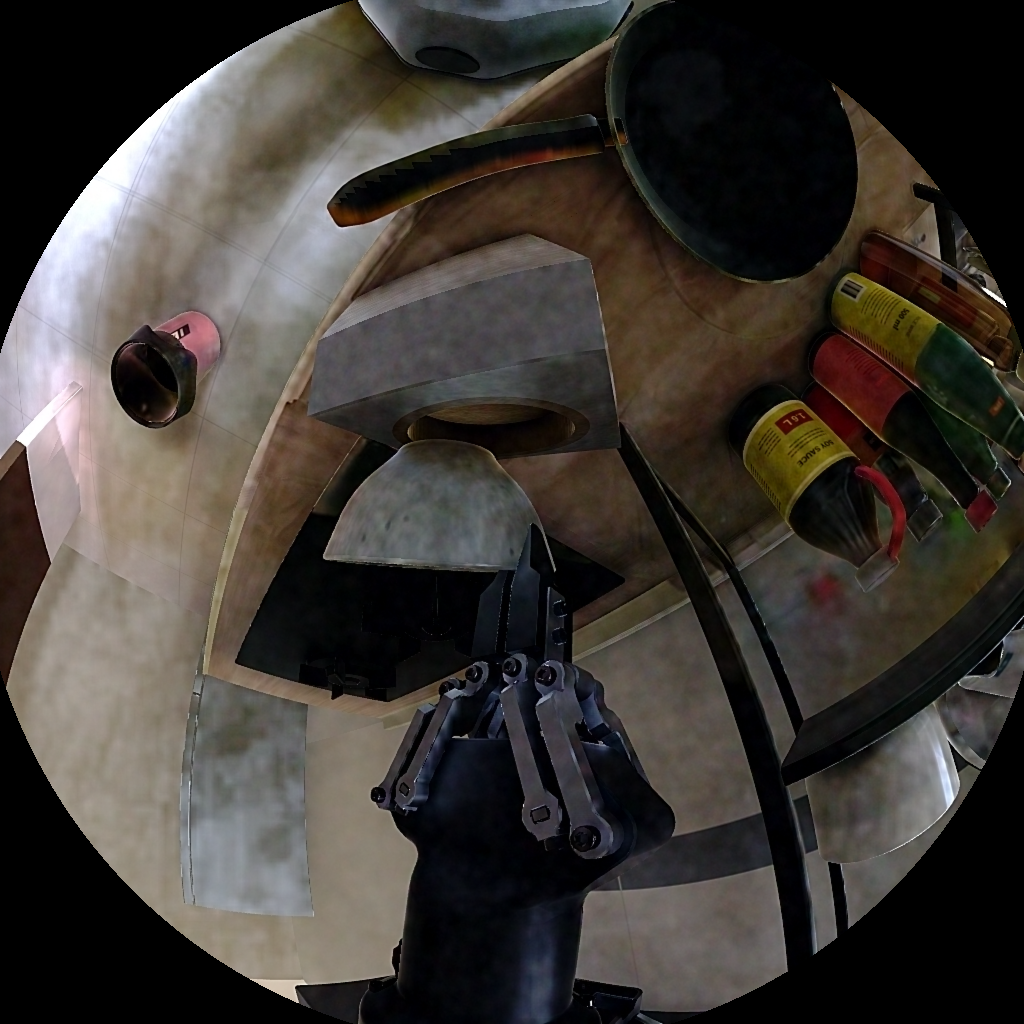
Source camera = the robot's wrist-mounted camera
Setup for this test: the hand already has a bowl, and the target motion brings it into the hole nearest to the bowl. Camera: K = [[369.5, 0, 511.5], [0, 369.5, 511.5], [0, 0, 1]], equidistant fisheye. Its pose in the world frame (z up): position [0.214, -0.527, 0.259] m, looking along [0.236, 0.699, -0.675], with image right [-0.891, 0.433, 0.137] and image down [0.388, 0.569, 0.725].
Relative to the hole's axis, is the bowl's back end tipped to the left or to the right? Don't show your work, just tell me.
left
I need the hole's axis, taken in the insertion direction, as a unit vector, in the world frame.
[-0.34, -0.52, -0.78]
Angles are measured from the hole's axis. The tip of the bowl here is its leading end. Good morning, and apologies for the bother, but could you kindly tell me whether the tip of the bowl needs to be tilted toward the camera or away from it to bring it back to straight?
Toward
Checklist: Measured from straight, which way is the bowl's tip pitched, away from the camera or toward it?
The tip is pitched 4.8° away from the camera.
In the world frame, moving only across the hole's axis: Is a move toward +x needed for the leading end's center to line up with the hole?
no
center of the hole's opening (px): (491, 434)
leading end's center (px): (446, 456)
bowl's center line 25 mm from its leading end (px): (442, 504)
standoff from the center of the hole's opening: 12 mm
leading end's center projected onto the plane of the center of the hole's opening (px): (446, 433)
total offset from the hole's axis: 23 mm
